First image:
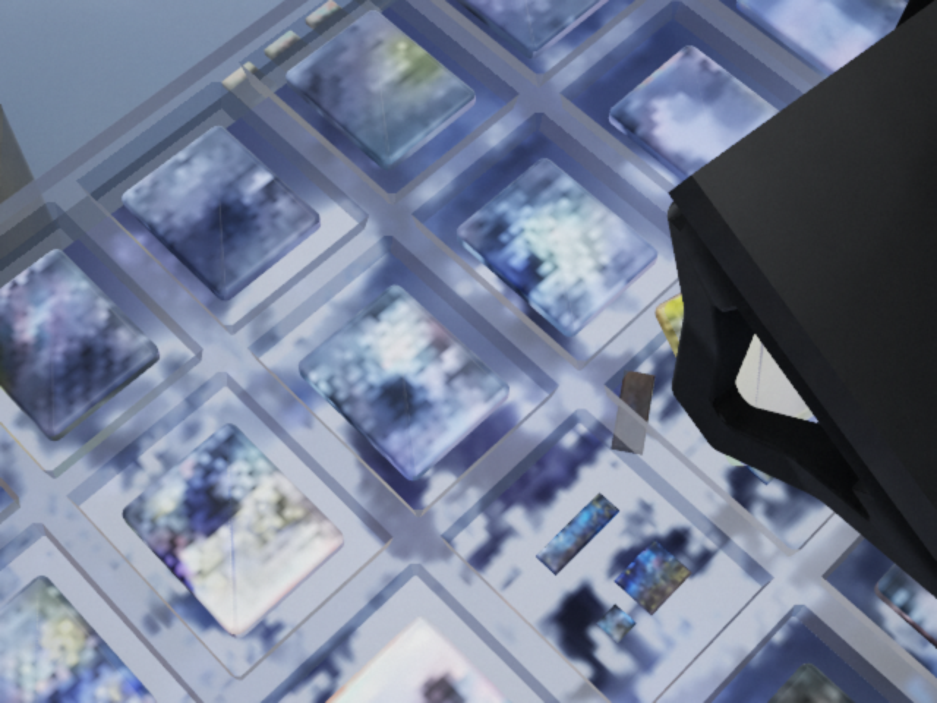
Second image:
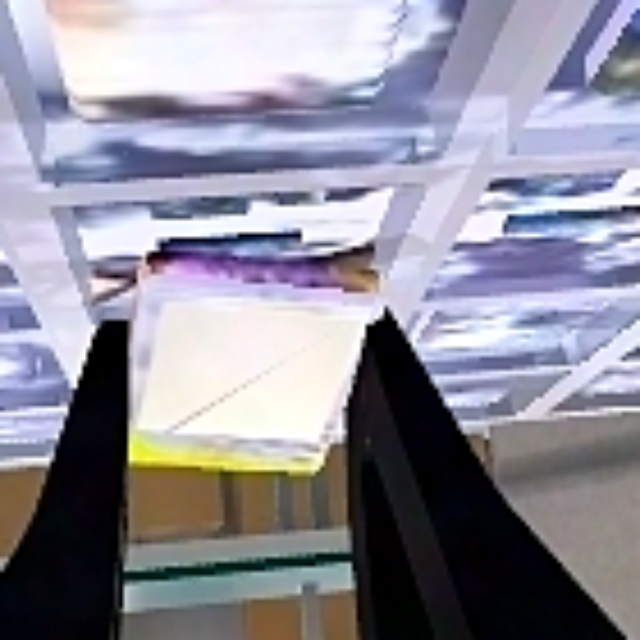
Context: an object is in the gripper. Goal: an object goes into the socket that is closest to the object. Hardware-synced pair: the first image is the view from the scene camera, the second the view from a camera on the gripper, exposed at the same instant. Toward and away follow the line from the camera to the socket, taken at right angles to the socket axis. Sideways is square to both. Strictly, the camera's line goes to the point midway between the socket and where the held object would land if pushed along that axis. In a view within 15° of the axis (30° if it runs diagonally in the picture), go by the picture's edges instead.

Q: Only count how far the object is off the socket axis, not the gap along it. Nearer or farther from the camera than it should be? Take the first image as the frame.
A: farther

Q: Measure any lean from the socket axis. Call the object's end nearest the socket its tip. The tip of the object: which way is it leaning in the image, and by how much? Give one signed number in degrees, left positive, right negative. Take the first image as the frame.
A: 27°

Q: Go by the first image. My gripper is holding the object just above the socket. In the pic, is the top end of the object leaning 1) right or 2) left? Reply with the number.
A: 1

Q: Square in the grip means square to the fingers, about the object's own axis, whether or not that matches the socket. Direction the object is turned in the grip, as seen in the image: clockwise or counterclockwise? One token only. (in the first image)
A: clockwise

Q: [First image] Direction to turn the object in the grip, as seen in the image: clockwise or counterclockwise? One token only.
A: counterclockwise

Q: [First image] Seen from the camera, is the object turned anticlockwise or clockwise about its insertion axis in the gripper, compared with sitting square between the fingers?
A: Clockwise

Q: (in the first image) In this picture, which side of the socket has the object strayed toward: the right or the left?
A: It has strayed toward the left.

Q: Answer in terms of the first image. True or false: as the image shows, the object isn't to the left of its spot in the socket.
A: False

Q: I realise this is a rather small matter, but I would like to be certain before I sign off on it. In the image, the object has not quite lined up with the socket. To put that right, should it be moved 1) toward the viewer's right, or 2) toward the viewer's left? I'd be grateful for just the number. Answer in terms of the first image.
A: 1

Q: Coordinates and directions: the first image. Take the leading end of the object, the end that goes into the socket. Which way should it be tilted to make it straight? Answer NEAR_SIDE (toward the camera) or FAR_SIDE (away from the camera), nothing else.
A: NEAR_SIDE

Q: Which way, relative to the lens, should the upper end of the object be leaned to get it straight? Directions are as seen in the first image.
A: Away from the lens

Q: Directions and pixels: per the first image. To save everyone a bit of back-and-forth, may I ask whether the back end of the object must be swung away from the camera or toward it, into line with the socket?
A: Away

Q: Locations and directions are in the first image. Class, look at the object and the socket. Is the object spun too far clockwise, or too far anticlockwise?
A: clockwise
